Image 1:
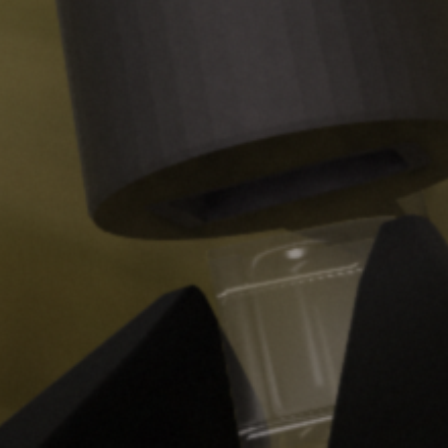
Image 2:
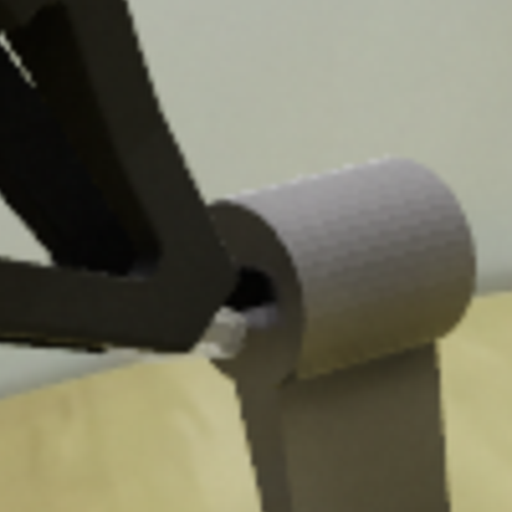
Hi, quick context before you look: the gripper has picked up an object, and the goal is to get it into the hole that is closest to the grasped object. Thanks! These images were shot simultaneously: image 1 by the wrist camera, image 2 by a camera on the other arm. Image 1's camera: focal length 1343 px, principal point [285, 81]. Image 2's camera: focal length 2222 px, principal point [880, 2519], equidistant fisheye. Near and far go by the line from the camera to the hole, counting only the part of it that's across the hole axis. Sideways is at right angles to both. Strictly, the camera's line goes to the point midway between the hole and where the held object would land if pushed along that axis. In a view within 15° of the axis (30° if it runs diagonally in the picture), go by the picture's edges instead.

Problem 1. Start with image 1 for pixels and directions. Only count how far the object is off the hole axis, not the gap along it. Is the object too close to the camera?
No.
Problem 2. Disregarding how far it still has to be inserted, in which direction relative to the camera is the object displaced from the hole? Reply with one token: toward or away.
away
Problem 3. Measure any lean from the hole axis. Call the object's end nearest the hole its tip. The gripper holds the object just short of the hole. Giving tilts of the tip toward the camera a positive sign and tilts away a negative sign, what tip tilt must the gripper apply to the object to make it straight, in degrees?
+16°
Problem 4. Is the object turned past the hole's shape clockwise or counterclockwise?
clockwise
